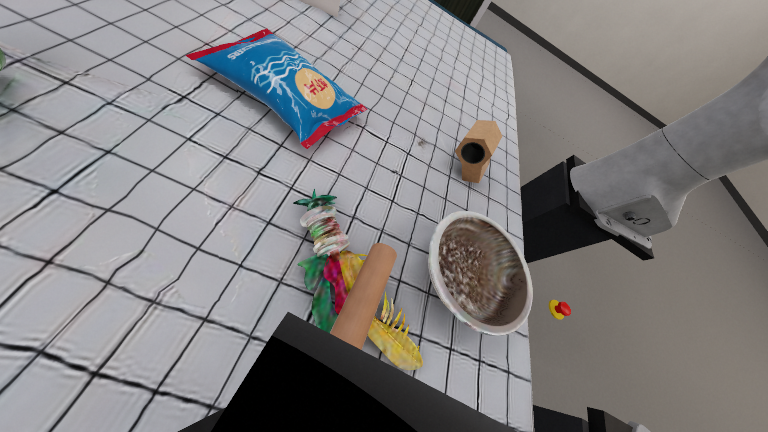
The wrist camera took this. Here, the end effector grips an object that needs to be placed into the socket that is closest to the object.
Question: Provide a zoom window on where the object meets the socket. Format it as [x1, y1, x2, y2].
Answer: [210, 30, 520, 340]
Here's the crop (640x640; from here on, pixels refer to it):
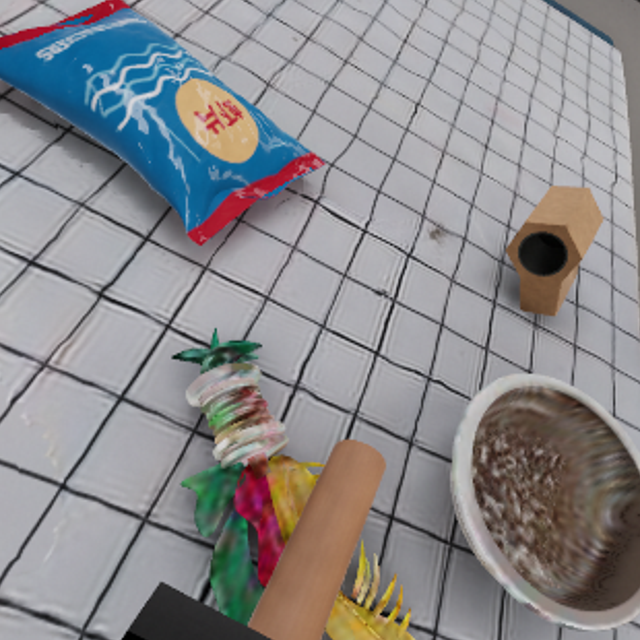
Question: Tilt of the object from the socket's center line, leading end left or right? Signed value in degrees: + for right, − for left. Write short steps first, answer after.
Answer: Leading end at [359, 456]
50 mm back along its center line: [317, 555]
If it were straight, that would be at [295, 545]
The difference has a component of 23.8 px right
At about 2.48 px/mm, that's 23.8 / 2.48 = 9.6 mm
Its rear end leans asin(9.6 / 50) = 11° that way, so its leading end points left
Answer: -11
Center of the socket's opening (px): [542, 254]
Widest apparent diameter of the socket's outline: 45 px
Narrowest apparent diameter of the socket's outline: 40 px
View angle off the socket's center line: 32°
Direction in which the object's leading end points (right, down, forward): [0.34, -0.69, 0.63]
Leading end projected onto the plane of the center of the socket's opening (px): [515, 241]
